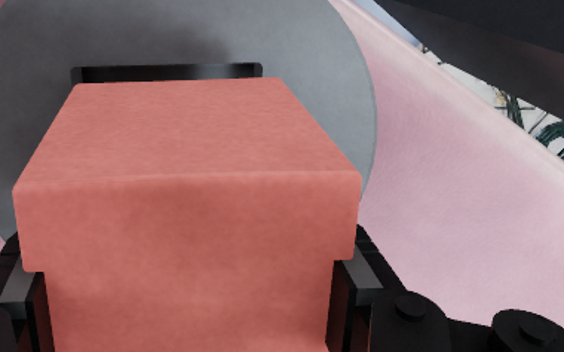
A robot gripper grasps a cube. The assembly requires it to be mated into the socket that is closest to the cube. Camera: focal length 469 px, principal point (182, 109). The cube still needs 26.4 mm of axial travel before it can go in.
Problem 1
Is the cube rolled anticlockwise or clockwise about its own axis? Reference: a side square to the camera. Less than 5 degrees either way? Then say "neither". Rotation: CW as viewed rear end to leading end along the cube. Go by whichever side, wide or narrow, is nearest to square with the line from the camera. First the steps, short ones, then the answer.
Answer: Across its leading end, its midline runs from (83, 177) to (276, 170)
Square to the camera, that would run from (83, 181) to (276, 166)
So it's rolled about 2° clockwise
Final answer: neither
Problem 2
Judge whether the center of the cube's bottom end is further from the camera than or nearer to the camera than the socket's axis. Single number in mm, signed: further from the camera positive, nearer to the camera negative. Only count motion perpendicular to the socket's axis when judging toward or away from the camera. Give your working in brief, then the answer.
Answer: Leading end at (180, 173), socket at (168, 153)
Gap along the axis ≈ 26.4 mm
Pushed straight in, it lands at (180, 142)
Its miss has a component of 11.0 px nearer to the camera
Scale that way ≈ 2.2 px/mm
Offset = 11.0 / 2.2 = 5.0 mm
Final answer: -5.0
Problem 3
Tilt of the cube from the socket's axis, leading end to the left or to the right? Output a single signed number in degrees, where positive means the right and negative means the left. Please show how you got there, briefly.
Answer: Leading end at (180, 173)
50 mm back along its center line: (186, 263)
If it were straight, that would be at (180, 267)
The difference has a component of 6.1 px to the right
At about 3.87 px/mm, that's 6.1 / 3.87 = 1.6 mm
Its rear end leans asin(1.6 / 50) = 2° that way, so its leading end points to the left
Final answer: -2
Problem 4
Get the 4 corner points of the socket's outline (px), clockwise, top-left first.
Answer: (68, 66), (263, 62), (256, 229), (87, 233)
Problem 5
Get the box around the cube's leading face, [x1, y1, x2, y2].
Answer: [73, 75, 281, 259]
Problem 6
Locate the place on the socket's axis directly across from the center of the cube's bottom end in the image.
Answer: (167, 185)
